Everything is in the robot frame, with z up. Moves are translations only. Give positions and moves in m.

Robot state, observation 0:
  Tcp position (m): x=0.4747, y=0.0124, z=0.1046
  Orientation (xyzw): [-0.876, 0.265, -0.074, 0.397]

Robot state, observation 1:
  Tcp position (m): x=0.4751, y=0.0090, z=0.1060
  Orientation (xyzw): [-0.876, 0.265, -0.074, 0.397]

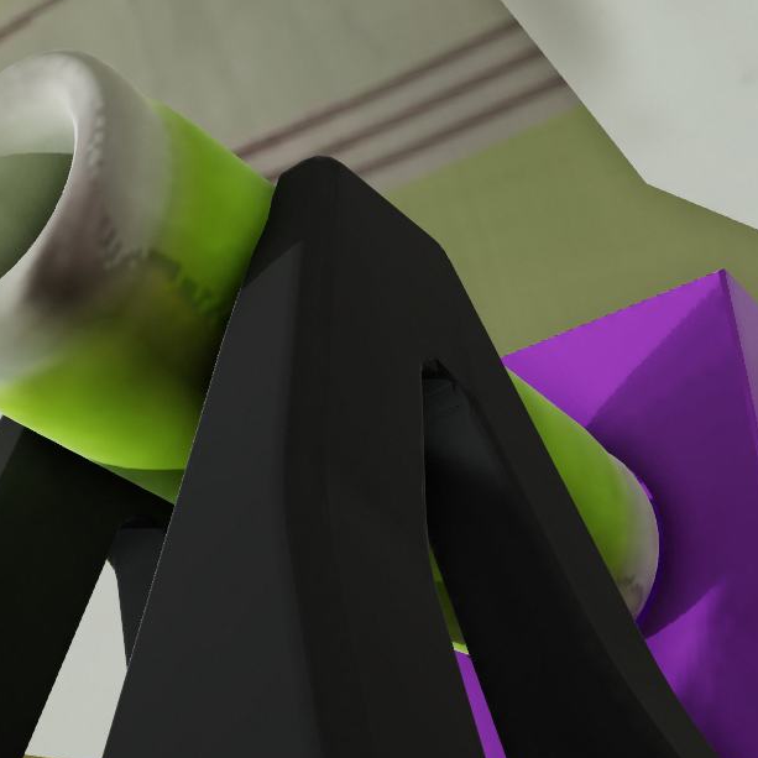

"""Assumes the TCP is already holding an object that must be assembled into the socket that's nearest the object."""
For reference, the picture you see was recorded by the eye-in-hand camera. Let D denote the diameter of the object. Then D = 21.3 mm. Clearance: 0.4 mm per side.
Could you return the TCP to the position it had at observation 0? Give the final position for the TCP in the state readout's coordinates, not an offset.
x=0.4747, y=0.0124, z=0.1046
